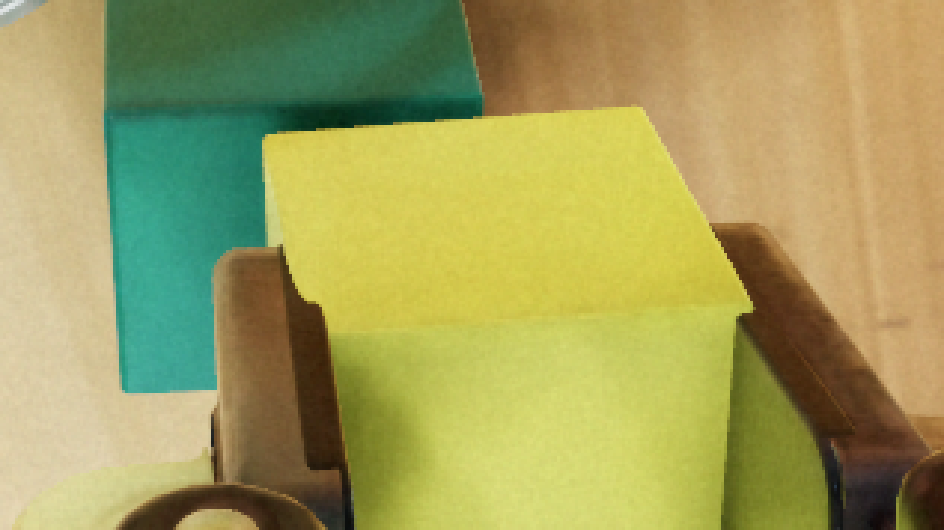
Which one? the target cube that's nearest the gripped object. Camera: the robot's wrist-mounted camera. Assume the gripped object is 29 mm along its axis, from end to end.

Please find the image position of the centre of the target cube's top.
[295, 254]
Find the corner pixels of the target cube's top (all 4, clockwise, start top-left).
[100, 111], [488, 95], [475, 385], [118, 400]
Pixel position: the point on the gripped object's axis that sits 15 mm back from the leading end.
[491, 390]
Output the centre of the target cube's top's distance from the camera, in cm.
18.5 cm
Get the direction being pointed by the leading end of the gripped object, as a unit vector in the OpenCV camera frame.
[-0.06, -0.35, 0.93]
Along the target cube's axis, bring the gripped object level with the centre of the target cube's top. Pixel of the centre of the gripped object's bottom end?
[447, 241]
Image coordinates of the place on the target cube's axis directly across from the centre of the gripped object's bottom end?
[300, 296]
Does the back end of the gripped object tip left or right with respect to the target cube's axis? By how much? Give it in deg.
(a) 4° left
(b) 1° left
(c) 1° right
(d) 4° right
d
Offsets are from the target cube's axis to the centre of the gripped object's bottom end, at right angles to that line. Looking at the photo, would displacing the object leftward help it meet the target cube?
Yes
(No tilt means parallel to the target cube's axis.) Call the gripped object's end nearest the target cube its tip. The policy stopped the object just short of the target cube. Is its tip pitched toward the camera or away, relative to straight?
Its tip is pitched away from the camera.
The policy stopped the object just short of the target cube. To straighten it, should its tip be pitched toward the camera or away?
Its tip should be pitched toward the camera.
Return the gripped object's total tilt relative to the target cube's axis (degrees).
10
